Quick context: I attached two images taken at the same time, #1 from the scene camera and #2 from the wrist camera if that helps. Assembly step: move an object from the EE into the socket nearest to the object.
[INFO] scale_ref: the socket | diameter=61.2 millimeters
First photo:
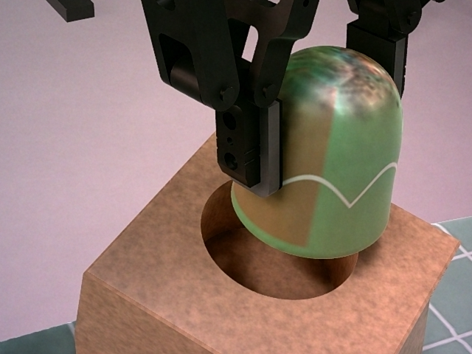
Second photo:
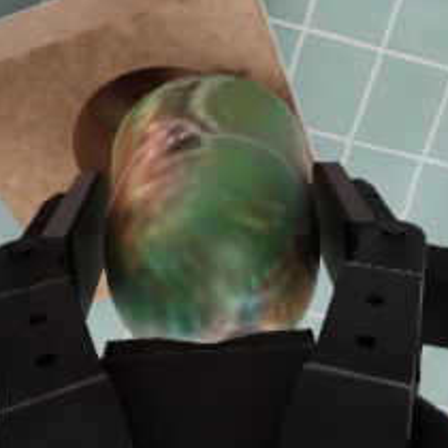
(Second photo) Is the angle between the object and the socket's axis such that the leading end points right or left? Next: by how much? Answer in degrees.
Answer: Right, 1°

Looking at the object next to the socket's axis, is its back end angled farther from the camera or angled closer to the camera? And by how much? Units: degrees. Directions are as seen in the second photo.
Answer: Closer, 8°

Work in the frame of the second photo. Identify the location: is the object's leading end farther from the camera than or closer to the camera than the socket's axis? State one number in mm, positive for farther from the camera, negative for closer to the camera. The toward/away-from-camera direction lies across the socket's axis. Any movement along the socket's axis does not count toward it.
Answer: -1.6

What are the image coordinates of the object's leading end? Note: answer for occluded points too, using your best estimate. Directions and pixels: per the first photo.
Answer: (310, 201)

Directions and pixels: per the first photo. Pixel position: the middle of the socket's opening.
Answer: (280, 233)

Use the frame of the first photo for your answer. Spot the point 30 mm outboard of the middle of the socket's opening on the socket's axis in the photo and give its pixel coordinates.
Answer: (299, 180)

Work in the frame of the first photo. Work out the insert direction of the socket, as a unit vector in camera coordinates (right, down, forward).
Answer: [-0.19, 0.66, 0.72]

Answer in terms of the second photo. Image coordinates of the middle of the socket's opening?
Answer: (168, 147)

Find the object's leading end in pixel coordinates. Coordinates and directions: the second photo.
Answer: (210, 161)

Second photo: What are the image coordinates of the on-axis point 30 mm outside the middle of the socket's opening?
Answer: (163, 213)

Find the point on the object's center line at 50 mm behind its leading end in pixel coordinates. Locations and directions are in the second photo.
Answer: (212, 276)

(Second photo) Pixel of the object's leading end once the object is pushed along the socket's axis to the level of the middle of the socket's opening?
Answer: (209, 144)

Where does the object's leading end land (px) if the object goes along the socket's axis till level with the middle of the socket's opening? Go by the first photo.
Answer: (304, 217)
